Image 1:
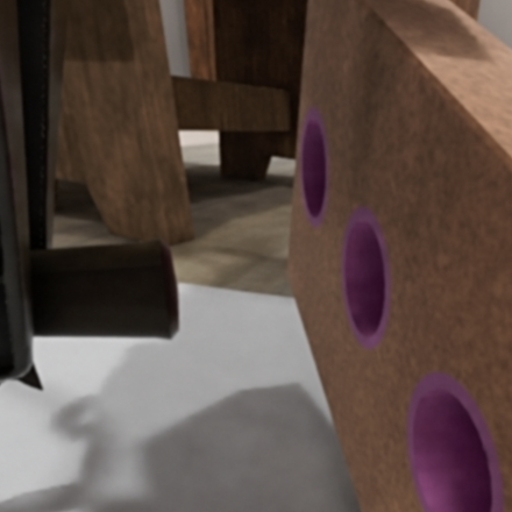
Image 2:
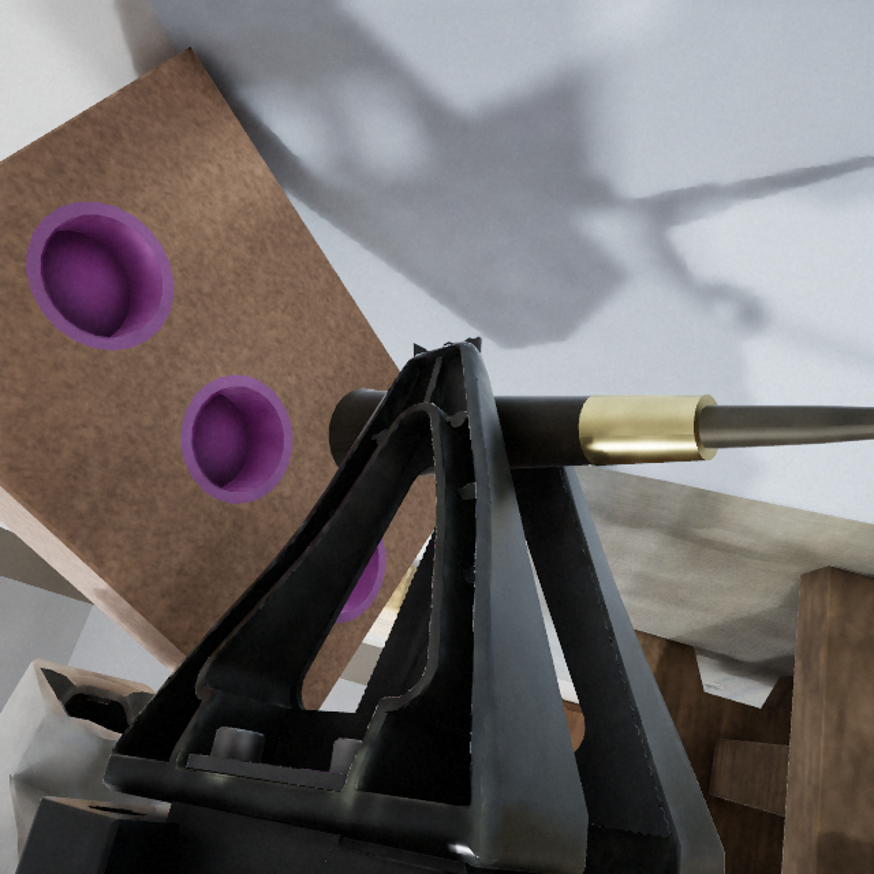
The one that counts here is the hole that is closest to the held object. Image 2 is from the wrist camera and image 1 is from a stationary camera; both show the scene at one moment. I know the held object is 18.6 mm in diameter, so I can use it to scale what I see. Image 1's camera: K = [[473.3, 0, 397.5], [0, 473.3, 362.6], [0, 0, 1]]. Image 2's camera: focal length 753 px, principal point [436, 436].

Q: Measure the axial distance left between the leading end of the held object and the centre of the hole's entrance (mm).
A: 35.0 mm

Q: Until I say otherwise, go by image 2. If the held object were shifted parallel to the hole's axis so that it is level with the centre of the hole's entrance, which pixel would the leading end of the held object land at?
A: [257, 440]

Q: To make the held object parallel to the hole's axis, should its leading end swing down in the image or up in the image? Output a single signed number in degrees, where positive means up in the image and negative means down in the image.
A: -1

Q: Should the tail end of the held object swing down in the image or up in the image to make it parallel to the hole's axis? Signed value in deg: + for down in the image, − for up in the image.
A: -1

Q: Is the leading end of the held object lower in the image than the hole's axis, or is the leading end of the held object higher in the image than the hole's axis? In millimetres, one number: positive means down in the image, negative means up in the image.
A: 0.4

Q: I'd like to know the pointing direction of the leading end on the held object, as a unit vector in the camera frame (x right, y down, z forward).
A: [-0.73, 0.02, 0.68]

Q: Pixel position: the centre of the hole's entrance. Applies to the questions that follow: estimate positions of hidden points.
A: [240, 439]

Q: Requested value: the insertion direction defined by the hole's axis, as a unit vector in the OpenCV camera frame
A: [-0.74, 0.03, 0.67]

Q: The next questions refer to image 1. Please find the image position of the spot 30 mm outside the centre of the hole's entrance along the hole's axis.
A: [207, 286]

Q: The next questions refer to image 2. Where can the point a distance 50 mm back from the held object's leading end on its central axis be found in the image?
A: [574, 430]

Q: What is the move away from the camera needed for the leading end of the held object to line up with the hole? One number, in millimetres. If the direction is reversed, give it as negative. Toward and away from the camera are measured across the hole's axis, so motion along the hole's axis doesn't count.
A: -4.5

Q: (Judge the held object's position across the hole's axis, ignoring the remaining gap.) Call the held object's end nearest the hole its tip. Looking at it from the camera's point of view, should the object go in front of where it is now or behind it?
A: front

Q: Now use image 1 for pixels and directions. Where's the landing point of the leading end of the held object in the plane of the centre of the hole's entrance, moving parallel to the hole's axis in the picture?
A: [355, 281]

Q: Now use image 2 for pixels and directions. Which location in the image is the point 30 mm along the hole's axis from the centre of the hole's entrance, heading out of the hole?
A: [325, 435]

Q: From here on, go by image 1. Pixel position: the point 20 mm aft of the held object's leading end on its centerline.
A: [49, 294]

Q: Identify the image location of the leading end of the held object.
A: [178, 289]

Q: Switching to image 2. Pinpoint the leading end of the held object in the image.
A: [358, 435]

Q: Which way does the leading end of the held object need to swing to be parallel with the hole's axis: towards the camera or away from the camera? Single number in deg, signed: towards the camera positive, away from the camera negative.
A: 1

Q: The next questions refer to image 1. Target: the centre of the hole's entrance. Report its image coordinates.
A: [362, 279]

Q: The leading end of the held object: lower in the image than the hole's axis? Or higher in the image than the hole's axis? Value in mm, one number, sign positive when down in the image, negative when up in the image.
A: 0.2
